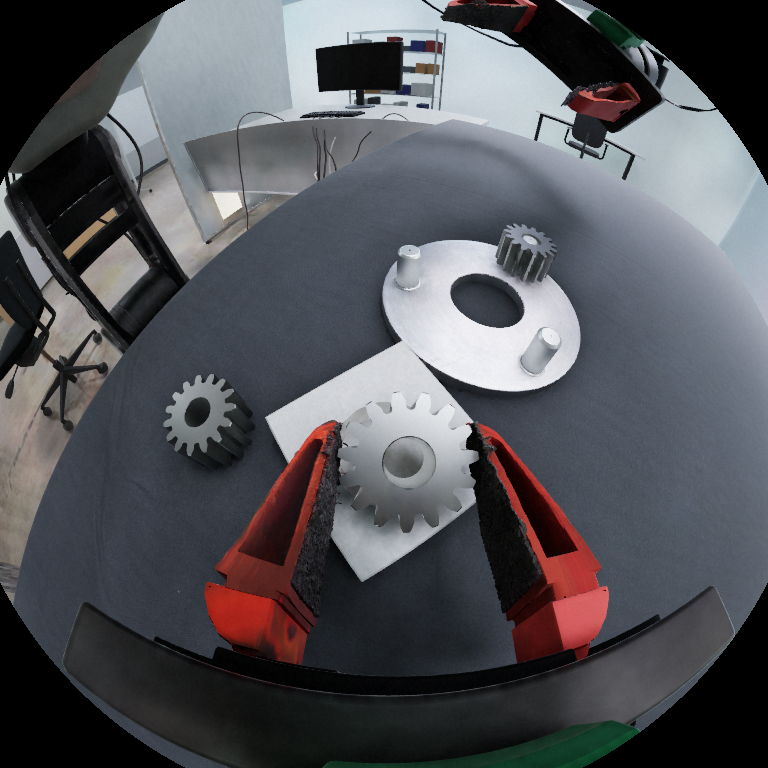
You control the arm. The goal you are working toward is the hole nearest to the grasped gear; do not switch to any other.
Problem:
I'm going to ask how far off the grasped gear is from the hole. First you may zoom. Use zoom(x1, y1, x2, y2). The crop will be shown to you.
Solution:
zoom(270, 330, 550, 610)
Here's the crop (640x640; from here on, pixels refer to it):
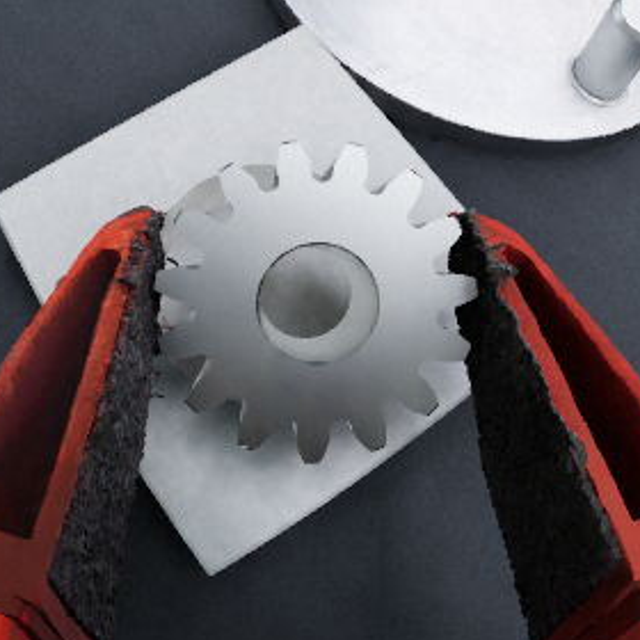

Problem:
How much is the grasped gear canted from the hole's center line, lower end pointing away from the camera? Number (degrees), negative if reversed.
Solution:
18.6

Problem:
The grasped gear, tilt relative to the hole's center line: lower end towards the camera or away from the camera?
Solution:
away

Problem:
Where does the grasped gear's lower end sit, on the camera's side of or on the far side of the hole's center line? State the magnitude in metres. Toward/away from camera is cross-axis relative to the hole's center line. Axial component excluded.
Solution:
camera's side, 0.004 m

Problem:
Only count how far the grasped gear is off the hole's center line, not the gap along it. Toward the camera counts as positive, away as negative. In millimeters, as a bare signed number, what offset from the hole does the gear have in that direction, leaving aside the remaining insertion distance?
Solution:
4

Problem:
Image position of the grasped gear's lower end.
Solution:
[305, 292]

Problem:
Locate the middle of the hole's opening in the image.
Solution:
[269, 278]

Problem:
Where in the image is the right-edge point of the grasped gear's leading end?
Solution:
[431, 308]

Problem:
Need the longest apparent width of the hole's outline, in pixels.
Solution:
254 px

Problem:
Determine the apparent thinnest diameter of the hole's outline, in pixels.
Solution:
241 px

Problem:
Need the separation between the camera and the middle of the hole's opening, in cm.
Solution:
12.0 cm

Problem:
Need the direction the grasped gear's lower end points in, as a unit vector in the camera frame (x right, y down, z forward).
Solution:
[0.00, 0.19, 0.98]

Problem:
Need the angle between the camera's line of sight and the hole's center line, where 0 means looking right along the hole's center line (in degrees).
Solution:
16.7°

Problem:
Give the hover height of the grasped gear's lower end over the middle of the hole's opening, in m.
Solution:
0.007 m

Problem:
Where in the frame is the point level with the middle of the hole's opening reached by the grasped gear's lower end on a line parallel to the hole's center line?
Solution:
[302, 304]

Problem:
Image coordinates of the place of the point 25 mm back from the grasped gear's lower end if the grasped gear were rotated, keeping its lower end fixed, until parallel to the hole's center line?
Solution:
[317, 240]

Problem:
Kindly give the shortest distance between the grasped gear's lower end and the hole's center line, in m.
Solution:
0.007 m
